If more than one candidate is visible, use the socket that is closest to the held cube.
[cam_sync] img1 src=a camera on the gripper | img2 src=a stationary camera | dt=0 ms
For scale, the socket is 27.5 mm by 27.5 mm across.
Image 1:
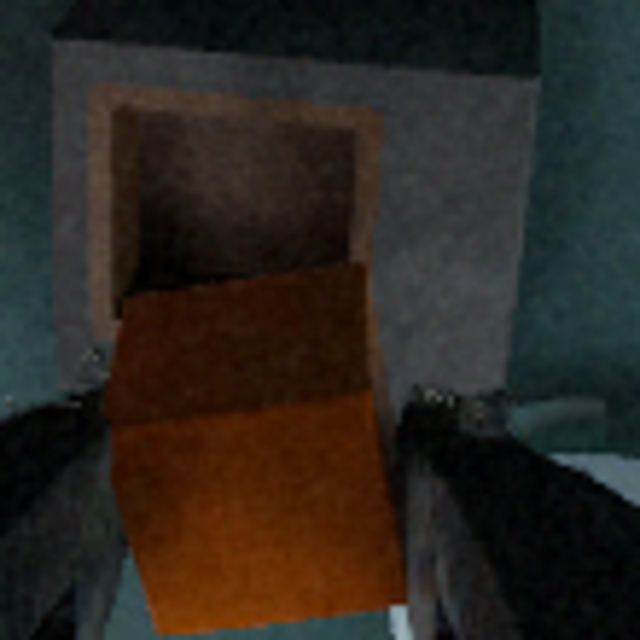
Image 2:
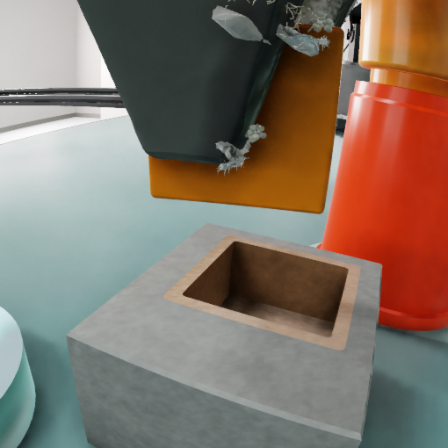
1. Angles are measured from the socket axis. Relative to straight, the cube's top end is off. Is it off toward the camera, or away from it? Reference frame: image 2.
toward
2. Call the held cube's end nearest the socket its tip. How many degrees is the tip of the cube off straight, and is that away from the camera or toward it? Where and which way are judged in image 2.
6°, away from the camera
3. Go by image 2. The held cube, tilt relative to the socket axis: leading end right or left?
right
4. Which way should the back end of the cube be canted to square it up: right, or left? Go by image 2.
It should be canted right.
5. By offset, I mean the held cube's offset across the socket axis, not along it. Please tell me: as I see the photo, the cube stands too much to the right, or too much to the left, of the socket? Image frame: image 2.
Too much to the left
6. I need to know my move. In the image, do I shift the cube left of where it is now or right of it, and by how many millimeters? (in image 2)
Right of it, 7.6 mm
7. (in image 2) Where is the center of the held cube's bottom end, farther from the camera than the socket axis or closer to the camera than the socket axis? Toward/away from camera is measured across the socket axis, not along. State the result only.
closer
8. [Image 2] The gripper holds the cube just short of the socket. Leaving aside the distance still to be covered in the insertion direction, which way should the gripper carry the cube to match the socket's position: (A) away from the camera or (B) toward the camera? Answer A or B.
A
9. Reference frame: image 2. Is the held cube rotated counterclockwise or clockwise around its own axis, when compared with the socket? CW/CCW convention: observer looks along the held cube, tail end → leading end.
counterclockwise
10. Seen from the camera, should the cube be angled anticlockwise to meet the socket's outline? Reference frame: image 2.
No
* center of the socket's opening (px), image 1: [230, 229]
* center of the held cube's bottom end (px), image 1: [266, 380]
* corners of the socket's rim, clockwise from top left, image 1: [112, 105], [358, 128], [344, 346], [112, 321]
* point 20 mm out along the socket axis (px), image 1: [198, 313]
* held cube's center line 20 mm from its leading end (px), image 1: [259, 493]
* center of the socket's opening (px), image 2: [274, 280]
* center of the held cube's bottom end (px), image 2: [245, 175]
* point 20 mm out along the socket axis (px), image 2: [288, 183]
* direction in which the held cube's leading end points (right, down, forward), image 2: [0.00, 0.85, 0.53]
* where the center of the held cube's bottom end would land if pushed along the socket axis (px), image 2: [233, 290]
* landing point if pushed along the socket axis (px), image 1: [293, 282]
